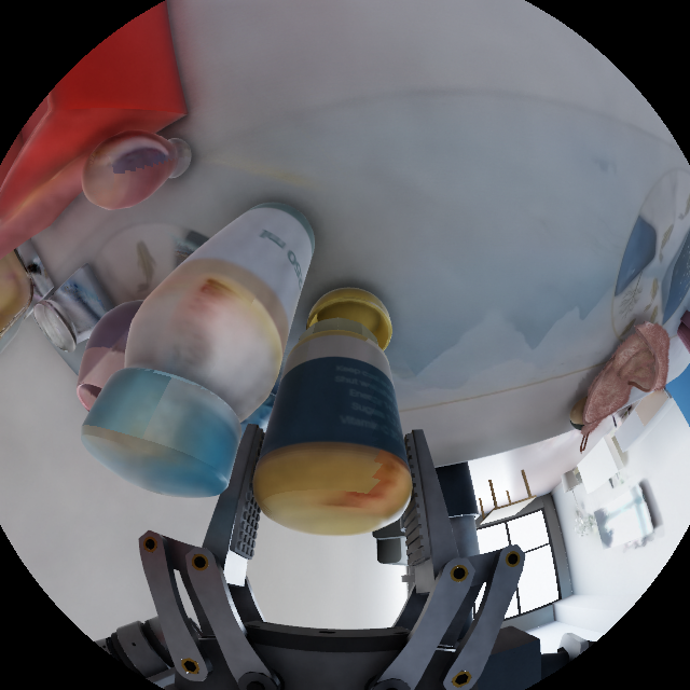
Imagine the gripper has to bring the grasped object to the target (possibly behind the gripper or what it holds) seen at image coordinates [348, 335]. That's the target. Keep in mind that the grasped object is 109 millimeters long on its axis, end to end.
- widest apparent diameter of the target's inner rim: 79 px
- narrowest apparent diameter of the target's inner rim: 61 px
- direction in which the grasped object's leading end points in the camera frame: [0.01, -0.56, 0.83]
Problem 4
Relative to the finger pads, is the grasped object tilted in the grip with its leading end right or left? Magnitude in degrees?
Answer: left, 0.2 deg
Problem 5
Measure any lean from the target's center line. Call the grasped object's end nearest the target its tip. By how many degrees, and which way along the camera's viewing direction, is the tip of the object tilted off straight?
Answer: 7.3° away from the camera
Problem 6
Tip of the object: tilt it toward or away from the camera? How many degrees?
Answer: Toward, 7.3°
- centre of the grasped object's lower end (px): [338, 353]
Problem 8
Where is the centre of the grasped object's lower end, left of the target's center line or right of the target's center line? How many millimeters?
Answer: left, 6.9 mm
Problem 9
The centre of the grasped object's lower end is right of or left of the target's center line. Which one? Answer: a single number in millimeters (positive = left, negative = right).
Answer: 6.9
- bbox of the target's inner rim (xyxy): [309, 301, 388, 363]
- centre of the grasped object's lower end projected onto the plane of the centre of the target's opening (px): [339, 335]
